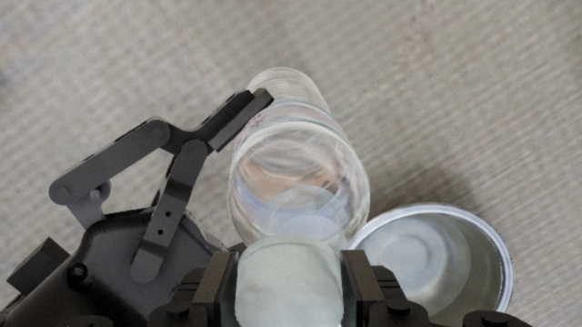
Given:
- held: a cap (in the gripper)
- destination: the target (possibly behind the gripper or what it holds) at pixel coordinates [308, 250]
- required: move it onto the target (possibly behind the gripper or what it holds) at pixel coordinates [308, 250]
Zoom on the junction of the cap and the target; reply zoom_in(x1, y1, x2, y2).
zoom_in(190, 127, 390, 327)
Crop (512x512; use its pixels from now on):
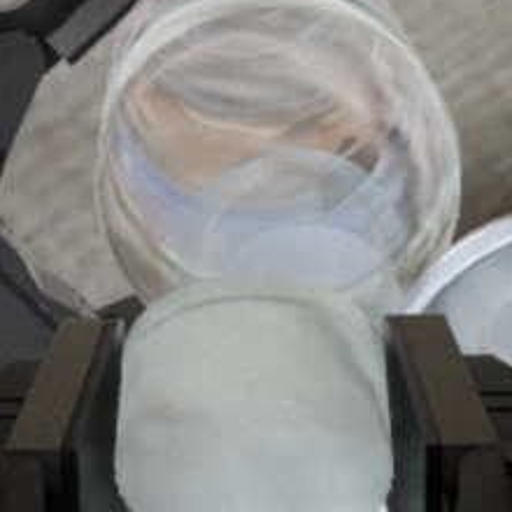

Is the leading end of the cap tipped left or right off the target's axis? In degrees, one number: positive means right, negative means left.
7

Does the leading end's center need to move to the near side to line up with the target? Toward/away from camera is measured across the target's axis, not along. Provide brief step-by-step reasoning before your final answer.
Leading end at [253, 364], target at [303, 314]
Gap along the axis ≈ 13.1 mm
Pushed straight on, it lands at [247, 311]
Its miss has a component of 12.5 px to the near side
Scale that way ≈ 7.15 px/mm
Offset = 12.5 / 7.15 = 1.7 mm
Answer: No

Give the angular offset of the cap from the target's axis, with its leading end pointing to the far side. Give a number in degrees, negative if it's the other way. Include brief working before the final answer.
If it were straight, the cap would be seen about 30° from end-on
It's seen about 50° from end-on
Its back end leans 50 - 30 = 20° to the far side, so its leading end points to the near side
Answer: -20
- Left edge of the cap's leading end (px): [121, 373]
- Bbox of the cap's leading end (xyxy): [122, 272, 385, 446]
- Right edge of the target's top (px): [403, 299]
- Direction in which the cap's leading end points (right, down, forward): [0.01, -0.63, 0.78]
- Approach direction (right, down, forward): [-0.06, -0.32, 0.95]
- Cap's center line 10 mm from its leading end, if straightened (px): [259, 412]
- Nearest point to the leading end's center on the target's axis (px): [314, 368]
